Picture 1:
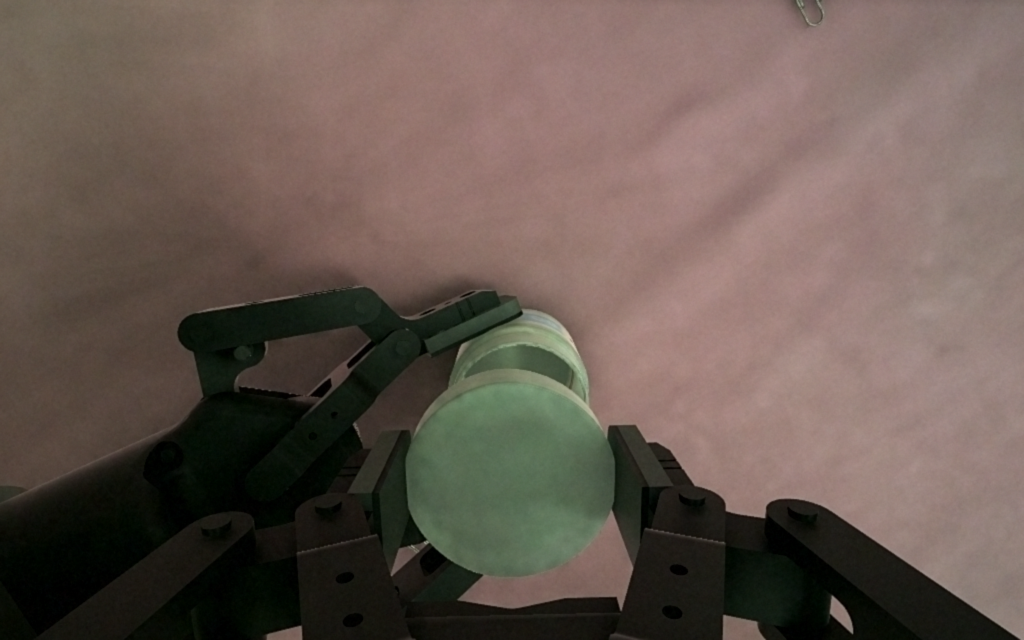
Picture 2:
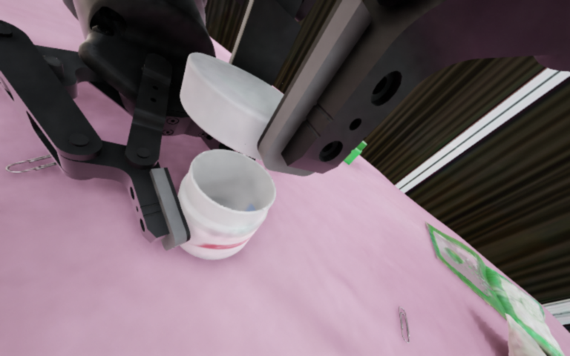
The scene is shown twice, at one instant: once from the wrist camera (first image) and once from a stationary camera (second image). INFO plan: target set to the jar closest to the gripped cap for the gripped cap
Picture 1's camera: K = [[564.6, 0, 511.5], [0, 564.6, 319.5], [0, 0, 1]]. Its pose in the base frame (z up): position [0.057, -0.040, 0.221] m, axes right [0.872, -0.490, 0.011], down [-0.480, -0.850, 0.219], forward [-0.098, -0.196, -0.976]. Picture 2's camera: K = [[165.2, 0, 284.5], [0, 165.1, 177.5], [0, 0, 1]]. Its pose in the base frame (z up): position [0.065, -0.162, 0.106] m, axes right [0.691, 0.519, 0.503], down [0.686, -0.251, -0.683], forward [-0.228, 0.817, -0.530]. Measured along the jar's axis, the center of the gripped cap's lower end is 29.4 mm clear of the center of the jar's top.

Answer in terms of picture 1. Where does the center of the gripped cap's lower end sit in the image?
[508, 461]
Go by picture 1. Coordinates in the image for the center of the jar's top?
[518, 408]
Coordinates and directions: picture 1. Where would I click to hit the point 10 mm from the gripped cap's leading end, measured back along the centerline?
[508, 478]
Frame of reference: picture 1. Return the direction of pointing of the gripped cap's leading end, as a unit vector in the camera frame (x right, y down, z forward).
[0.00, -0.21, 0.98]
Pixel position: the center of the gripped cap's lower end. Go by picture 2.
[252, 123]
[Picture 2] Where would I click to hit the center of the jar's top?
[239, 176]
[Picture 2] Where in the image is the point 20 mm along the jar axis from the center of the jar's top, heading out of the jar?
[254, 147]
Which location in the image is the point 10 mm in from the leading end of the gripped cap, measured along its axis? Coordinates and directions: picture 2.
[262, 102]
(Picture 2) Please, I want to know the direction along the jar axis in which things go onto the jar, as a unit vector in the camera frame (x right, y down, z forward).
[-0.50, 0.68, 0.53]
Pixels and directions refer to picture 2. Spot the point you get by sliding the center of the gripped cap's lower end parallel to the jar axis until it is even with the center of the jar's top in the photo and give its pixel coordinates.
[230, 171]
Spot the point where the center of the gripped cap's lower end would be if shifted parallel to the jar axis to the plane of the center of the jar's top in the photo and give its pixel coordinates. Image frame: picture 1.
[508, 420]
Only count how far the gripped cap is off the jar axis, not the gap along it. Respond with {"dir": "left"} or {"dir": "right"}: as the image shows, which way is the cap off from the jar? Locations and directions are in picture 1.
{"dir": "left"}
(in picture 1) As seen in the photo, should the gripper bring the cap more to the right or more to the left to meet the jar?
It should bring it more to the right.
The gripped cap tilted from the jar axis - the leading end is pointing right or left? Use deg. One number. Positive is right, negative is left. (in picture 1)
0
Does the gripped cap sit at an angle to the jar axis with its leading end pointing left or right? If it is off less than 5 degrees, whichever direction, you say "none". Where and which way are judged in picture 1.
none
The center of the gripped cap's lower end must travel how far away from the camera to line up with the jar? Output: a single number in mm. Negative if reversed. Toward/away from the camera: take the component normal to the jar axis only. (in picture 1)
-4
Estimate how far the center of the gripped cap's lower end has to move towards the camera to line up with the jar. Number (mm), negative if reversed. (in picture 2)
+1
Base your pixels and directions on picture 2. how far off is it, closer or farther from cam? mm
farther, 1 mm
